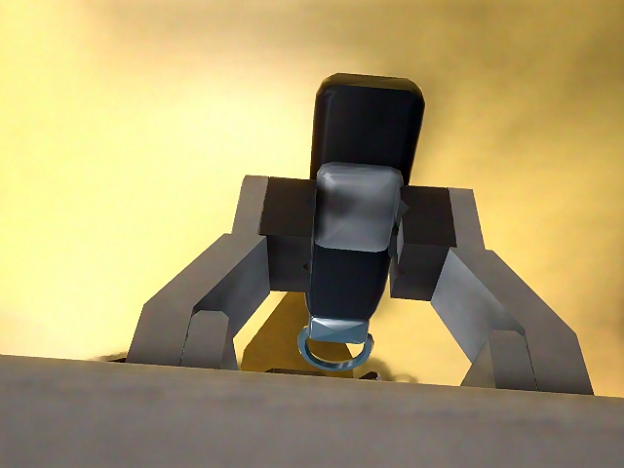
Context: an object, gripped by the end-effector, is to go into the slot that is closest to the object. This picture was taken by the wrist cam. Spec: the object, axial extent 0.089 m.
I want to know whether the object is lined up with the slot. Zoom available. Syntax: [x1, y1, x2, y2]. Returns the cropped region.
[140, 100, 500, 460]
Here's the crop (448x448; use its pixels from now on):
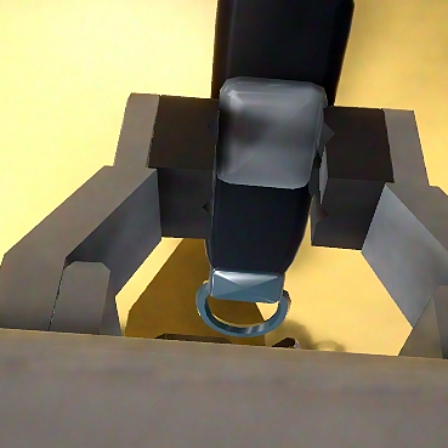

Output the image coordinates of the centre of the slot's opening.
(193, 349)

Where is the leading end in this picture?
(238, 334)

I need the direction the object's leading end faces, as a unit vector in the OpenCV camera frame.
[-0.05, 0.74, 0.67]

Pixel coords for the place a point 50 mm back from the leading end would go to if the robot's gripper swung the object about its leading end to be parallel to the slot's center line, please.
(258, 180)

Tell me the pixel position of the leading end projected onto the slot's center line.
(195, 319)

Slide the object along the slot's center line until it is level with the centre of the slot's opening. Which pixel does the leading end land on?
(234, 363)

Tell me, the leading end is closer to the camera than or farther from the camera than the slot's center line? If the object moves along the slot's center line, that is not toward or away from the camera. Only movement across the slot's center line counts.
closer

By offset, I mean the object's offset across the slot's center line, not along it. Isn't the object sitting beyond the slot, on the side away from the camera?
No

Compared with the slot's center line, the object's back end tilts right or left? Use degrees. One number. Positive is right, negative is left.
0

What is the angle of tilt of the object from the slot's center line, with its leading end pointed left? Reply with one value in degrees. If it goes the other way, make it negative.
0

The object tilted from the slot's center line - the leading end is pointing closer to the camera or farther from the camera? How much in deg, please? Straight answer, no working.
closer, 1°

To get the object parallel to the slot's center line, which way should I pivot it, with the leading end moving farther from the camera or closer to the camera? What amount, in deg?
farther, 1°

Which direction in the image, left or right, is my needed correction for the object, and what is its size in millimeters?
Left, 10.4 mm

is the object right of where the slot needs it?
yes
